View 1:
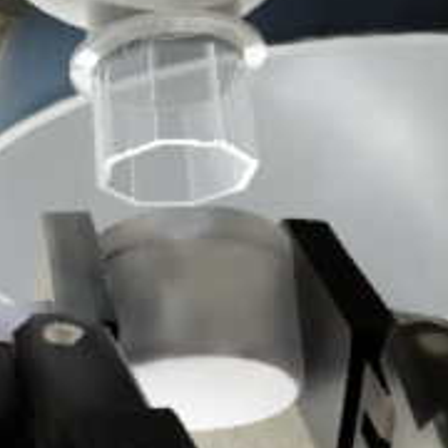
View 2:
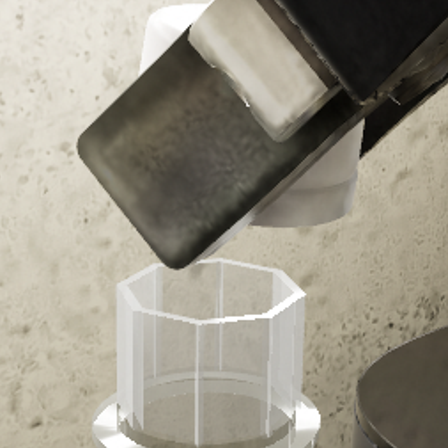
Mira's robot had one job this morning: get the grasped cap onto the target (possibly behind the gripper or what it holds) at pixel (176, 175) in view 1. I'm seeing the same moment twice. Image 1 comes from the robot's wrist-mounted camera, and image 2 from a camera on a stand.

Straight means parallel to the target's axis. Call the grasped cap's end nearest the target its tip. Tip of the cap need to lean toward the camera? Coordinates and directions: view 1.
Yes
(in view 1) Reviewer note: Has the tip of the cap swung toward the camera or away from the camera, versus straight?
The tip has swung 8.1° away from the camera.
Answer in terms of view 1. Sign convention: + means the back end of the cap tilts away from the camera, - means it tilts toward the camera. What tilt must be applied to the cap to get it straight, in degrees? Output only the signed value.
+8.1
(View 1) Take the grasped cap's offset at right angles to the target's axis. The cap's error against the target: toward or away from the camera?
Toward
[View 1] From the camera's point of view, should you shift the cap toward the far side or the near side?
The far side
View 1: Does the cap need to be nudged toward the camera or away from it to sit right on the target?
Away from it
